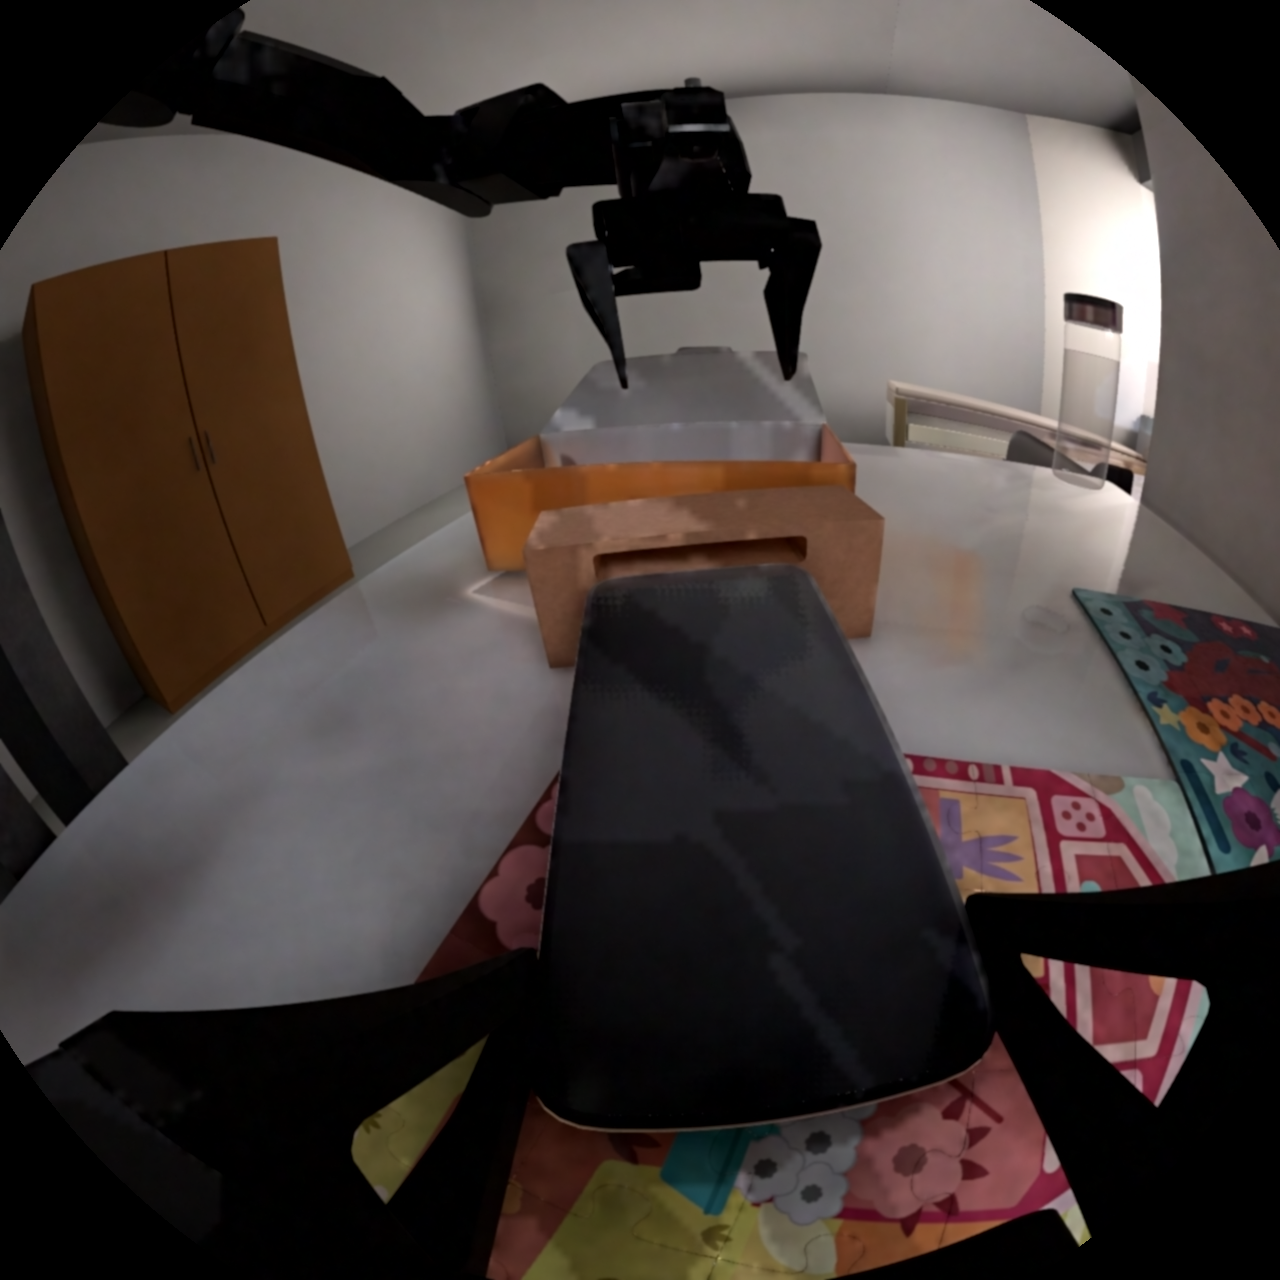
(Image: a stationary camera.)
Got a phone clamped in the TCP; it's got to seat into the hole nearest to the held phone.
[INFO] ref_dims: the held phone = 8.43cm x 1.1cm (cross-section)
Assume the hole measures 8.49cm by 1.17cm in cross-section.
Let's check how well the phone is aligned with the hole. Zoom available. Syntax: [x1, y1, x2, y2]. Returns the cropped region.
[400, 500, 1180, 1280]
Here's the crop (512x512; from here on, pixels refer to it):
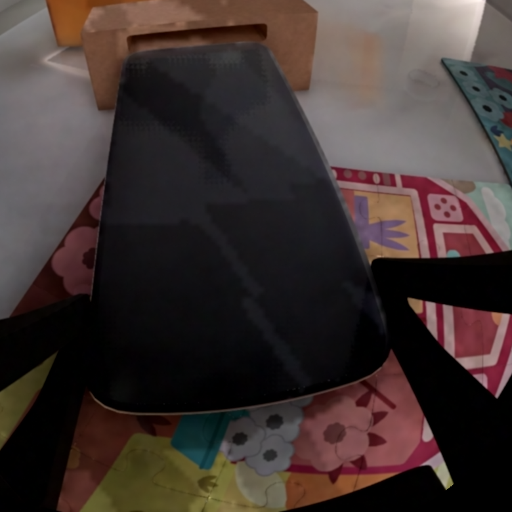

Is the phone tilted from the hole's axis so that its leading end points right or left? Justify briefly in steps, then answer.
Leading end at (195, 52)
50 mm back along its center line: (206, 105)
If it were straight, that would be at (207, 99)
The difference has a component of 2.9 px left
At about 2.16 px/mm, that's 2.9 / 2.16 = 1.3 mm
Its back end leans asin(1.3 / 50) = 1° that way, so its leading end points right
Answer: right

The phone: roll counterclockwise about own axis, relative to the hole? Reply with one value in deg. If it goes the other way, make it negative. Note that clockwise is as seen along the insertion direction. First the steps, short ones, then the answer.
Across its leading end, its midline runs from (135, 57) to (255, 47)
Matched to the hole, that would run from (135, 57) to (255, 47)
So it's rolled about 0°
Answer: 0

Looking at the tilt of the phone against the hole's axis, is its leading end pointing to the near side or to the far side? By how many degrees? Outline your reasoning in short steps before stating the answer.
If it were straight, the phone would be seen about 27° from end-on
It's seen about 30° from end-on
Its back end leans 30 - 27 = 3° to the far side, so its leading end points to the near side
Answer: near side, 3°

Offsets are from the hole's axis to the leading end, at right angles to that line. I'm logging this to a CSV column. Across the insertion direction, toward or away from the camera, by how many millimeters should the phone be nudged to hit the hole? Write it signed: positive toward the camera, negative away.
5.8

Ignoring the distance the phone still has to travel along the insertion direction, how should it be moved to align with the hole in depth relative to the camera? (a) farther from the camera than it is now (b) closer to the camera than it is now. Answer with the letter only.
b
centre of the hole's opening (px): (198, 37)
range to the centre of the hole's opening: 20.2 cm
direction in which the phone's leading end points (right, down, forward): [0.00, -0.59, 0.81]
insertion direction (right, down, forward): [-0.01, -0.54, 0.84]
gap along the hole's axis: 6.1 mm
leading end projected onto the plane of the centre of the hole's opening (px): (194, 47)
